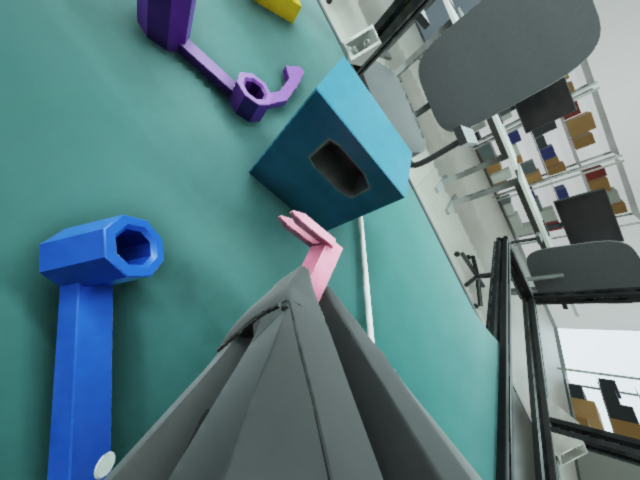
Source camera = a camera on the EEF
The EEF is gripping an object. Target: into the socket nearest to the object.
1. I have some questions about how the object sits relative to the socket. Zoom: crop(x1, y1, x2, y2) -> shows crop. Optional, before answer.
crop(220, 100, 450, 330)
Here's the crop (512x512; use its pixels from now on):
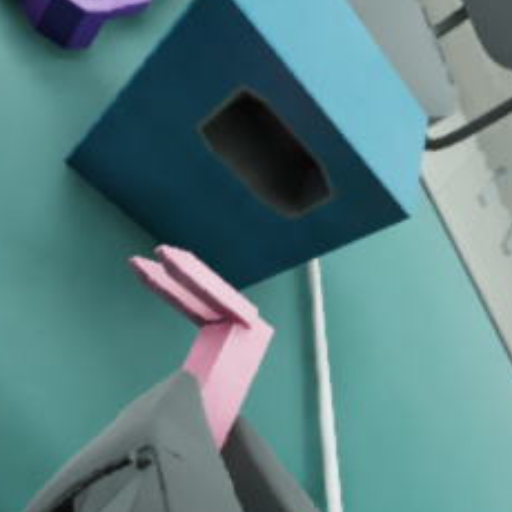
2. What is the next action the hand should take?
Tilt the object's back end 3.2° to the right and 11.2° nearer to the camera, pivoting on its leading end. Shift the object 2.1 mm nearer to the camera. Then slide it straight in.
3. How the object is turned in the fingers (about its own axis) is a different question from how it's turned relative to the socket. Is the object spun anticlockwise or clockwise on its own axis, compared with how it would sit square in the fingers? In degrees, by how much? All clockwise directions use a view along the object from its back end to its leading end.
1.9° clockwise
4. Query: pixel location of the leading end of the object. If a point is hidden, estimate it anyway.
[206, 291]
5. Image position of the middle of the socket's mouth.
[268, 160]
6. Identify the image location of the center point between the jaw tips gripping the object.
[199, 404]
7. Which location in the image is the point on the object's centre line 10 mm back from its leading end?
[179, 342]
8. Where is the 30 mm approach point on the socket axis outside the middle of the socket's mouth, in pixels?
[220, 267]
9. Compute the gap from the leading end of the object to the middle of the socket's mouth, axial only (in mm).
34.1
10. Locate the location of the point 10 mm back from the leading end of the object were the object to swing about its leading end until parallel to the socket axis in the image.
[185, 339]
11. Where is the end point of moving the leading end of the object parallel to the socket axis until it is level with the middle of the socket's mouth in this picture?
[262, 167]
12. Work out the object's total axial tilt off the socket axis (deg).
11.7
